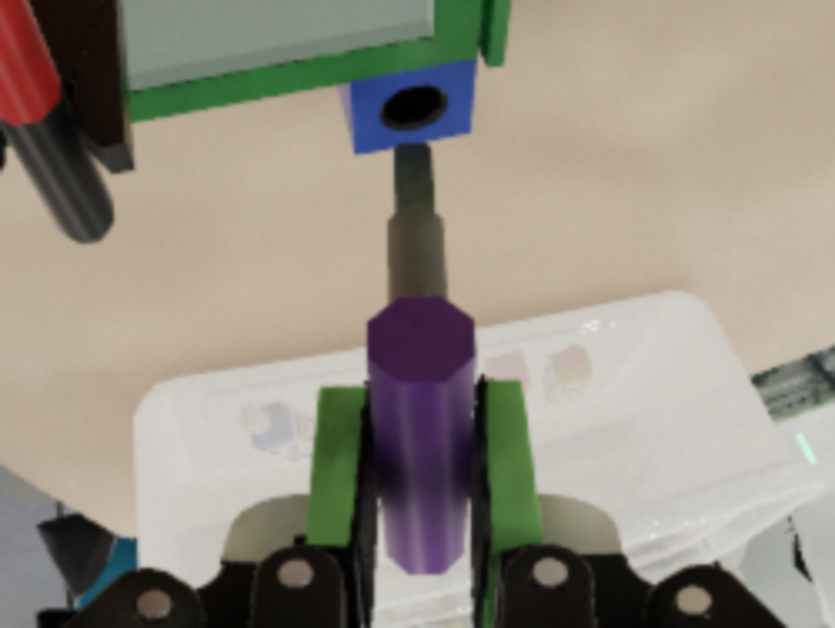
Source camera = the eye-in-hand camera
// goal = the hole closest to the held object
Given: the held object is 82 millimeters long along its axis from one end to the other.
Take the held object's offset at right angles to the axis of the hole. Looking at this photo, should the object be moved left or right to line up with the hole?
It should be moved right.
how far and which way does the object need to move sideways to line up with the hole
3 mm right
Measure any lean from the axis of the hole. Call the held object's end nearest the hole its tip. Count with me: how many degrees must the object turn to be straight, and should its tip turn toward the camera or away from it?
15 degrees, toward the camera.
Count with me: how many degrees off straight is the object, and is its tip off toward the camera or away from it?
15 degrees, away from the camera.
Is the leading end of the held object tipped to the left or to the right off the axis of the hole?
Right
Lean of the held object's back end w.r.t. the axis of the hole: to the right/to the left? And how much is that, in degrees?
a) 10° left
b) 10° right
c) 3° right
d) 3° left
a
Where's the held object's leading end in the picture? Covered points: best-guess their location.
[412, 152]
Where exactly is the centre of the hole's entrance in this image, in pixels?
[414, 108]
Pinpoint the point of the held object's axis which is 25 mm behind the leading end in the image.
[415, 238]
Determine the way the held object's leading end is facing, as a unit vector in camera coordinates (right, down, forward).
[-0.01, -0.64, 0.77]
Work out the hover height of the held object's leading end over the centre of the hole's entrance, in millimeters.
11
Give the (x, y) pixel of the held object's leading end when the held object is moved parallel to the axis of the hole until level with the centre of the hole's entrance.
[400, 111]
